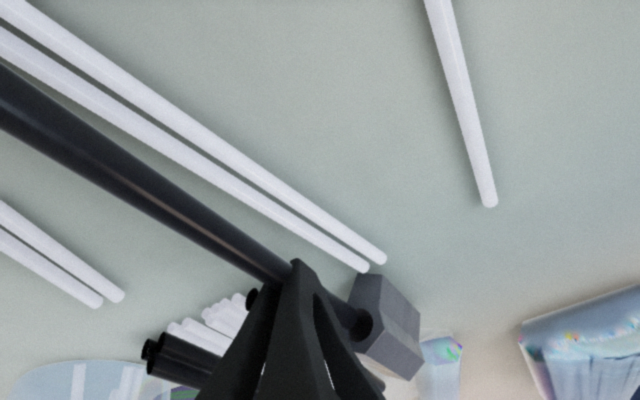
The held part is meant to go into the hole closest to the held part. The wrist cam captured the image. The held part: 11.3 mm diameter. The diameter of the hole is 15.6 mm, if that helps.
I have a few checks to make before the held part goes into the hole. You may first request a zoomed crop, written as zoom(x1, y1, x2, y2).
zoom(290, 280, 390, 380)
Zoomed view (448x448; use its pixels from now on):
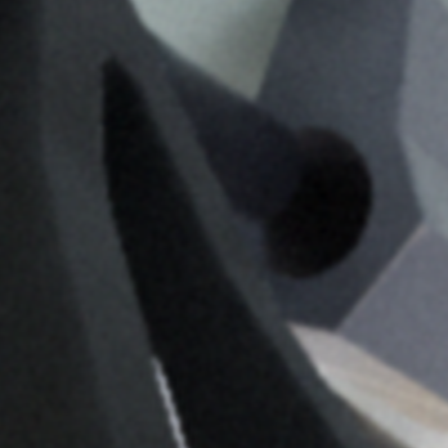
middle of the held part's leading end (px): [255, 169]
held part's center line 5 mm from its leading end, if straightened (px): [233, 153]
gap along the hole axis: 1.2 mm
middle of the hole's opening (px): [302, 201]
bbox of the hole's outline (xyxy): [235, 126, 372, 279]
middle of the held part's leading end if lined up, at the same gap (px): [297, 197]

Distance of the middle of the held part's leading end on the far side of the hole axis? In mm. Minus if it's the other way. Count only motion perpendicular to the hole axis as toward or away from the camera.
6.1
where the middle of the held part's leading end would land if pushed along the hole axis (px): [260, 172]
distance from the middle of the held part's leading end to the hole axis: 6.1 mm
